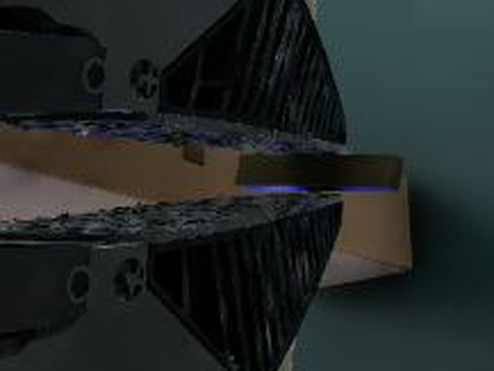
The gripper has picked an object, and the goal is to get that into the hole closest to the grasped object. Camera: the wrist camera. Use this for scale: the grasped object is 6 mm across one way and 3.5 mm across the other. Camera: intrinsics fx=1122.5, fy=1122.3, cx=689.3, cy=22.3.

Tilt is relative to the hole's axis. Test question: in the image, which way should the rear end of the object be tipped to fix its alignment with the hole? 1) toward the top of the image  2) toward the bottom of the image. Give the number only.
1

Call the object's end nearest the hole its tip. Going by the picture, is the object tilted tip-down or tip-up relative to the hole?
tip-up

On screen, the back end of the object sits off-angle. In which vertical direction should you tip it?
Up

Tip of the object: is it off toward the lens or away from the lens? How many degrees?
Away from the lens, 3°

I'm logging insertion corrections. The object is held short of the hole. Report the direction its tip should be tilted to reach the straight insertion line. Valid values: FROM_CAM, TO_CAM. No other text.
TO_CAM

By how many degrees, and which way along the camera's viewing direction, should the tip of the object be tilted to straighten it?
3° toward the camera

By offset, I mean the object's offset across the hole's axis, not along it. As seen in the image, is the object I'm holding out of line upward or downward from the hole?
downward

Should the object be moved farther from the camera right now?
Yes
